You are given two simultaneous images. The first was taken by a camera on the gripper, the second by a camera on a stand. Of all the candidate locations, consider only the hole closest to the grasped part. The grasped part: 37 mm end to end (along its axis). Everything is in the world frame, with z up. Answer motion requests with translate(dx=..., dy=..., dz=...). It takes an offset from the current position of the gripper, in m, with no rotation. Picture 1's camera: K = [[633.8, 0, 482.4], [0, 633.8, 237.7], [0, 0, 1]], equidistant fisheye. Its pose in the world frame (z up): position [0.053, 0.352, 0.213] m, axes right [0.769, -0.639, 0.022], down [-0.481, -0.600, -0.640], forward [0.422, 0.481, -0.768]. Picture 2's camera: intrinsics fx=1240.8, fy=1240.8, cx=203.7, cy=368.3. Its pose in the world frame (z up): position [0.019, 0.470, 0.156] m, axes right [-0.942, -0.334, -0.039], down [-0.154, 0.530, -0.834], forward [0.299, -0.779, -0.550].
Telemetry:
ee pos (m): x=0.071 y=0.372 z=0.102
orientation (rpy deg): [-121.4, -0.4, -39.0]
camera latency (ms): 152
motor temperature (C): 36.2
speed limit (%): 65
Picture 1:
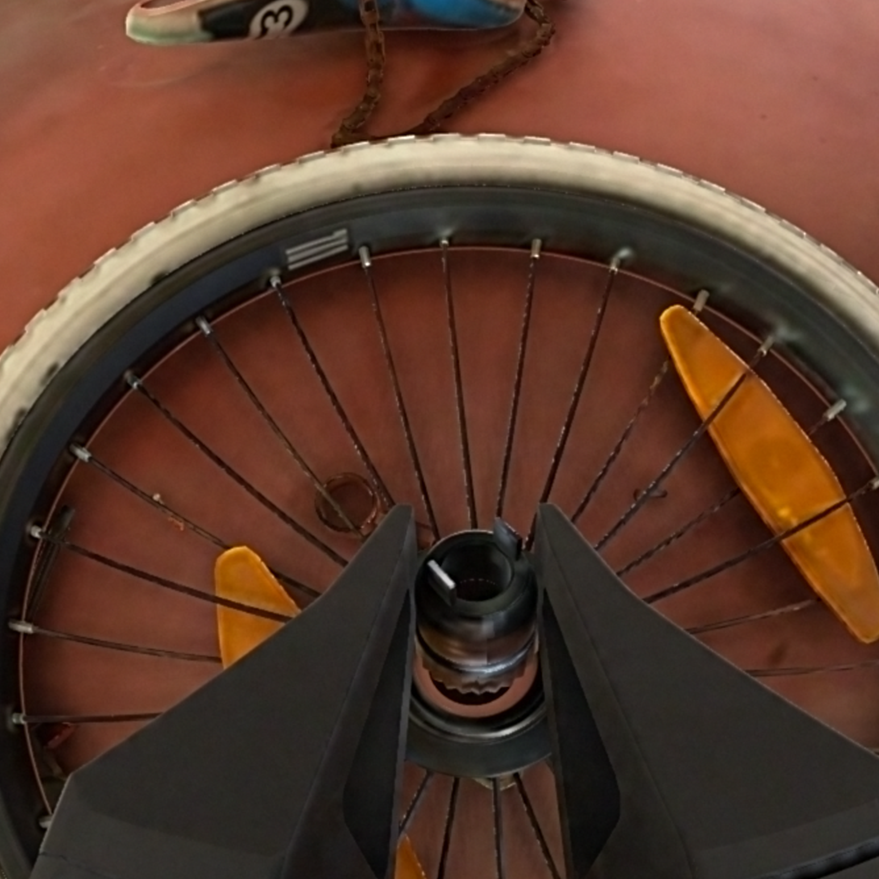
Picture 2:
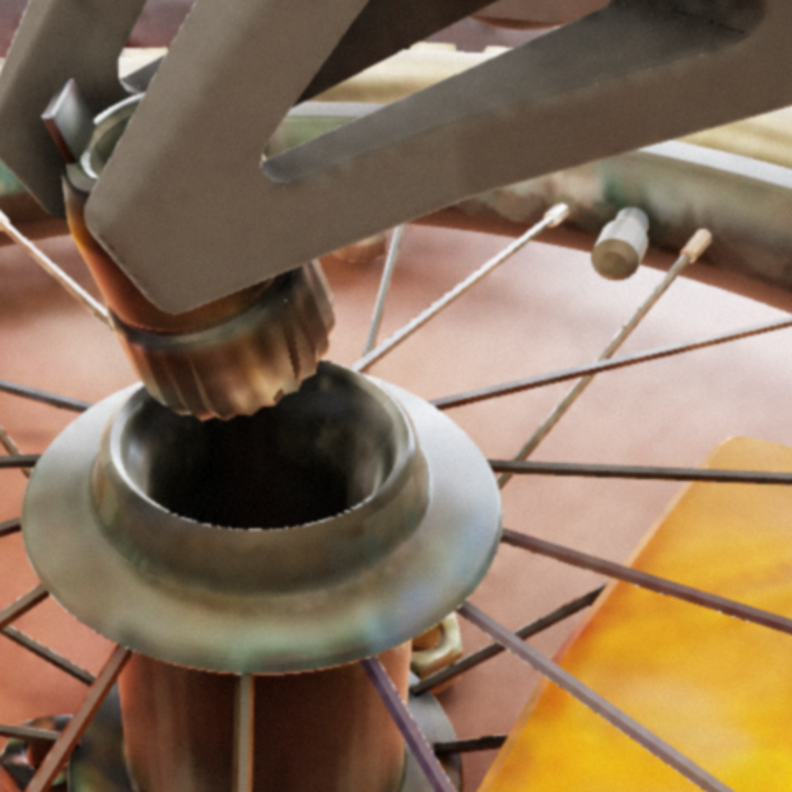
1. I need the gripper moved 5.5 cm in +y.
translate(dx=0.000, dy=0.055, dz=0.000)
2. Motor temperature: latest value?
36.2 C
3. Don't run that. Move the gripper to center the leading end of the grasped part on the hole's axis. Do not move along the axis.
translate(dx=-0.001, dy=-0.001, dz=0.000)
